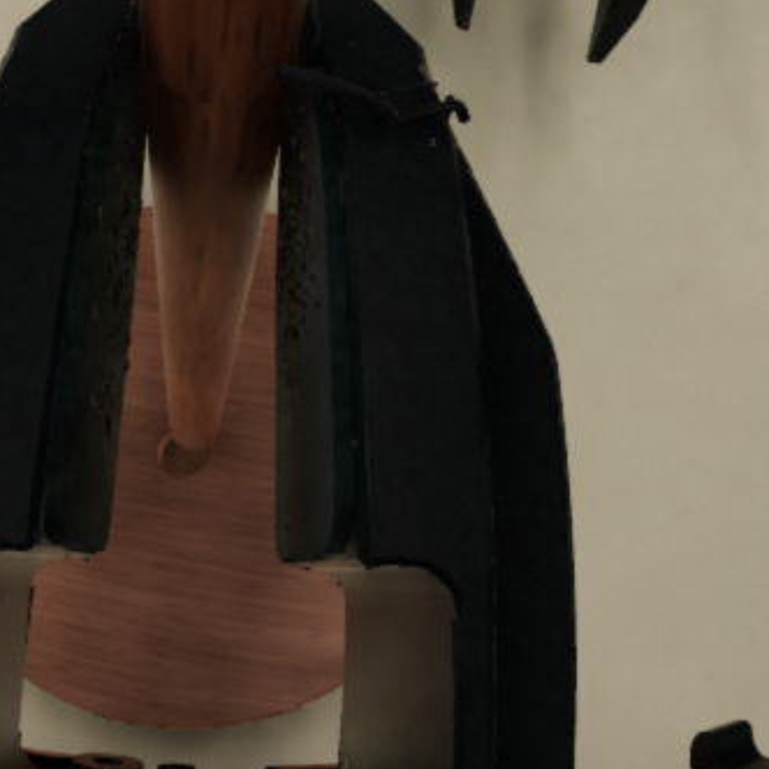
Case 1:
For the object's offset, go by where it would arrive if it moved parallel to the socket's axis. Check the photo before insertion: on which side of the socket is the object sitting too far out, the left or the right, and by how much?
The right, 3 mm

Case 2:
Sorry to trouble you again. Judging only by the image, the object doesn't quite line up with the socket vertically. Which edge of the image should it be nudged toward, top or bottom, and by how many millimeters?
Bottom, 6 mm

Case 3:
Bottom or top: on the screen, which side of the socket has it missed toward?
top

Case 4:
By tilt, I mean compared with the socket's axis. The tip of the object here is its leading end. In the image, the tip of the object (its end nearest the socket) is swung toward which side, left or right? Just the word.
left
